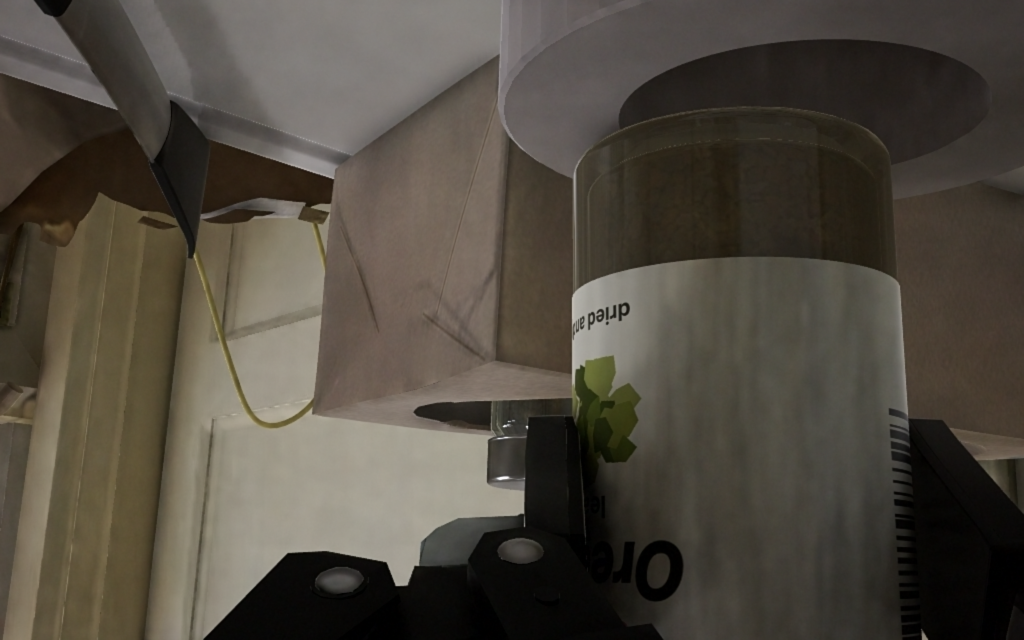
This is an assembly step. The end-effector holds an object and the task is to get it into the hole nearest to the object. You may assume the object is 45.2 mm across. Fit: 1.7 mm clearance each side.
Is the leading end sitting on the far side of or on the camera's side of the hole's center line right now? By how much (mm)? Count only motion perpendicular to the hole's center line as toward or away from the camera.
10.4 mm to the far side
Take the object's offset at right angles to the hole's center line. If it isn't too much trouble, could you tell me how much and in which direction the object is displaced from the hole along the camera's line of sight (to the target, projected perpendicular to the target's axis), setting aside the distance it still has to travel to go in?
10.4 mm away from the camera
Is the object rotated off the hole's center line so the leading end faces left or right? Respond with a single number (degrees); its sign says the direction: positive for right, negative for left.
-1
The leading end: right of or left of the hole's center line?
left
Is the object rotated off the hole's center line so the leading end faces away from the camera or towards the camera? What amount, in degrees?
1° towards
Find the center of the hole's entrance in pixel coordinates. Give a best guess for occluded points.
(798, 119)
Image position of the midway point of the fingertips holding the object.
(727, 476)
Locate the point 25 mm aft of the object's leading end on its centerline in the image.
(733, 328)
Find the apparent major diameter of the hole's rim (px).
374
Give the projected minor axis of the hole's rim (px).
137
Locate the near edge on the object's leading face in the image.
(722, 101)
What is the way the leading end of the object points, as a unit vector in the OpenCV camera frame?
[0.01, -0.98, 0.21]
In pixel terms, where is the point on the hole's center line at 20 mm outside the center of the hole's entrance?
(801, 262)
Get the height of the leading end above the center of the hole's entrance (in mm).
1.6
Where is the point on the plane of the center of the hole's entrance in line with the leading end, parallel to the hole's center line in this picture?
(727, 149)
